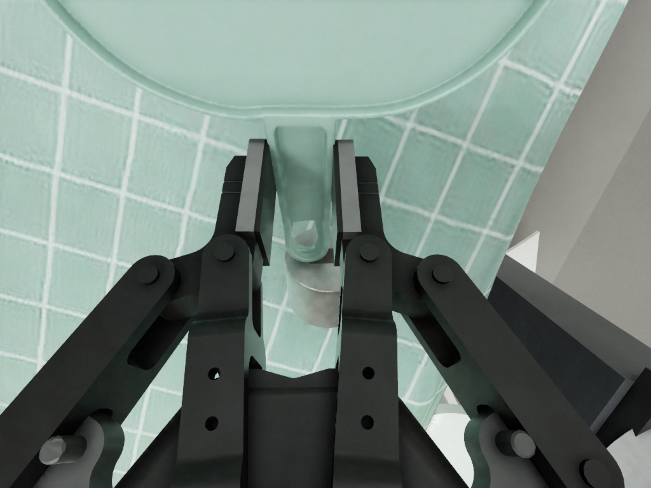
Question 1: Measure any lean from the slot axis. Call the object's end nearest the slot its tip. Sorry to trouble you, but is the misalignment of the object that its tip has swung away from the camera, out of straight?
Yes

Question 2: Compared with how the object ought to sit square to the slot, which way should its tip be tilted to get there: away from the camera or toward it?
Toward it

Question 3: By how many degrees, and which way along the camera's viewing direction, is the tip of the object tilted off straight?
9° away from the camera

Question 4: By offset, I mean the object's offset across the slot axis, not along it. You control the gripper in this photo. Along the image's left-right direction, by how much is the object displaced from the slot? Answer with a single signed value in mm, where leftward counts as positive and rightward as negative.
+10.5 mm

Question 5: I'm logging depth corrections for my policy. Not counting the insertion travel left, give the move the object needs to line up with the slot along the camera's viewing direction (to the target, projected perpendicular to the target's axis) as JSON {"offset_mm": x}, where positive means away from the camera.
{"offset_mm": 1.0}

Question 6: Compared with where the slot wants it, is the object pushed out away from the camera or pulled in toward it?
Pulled in
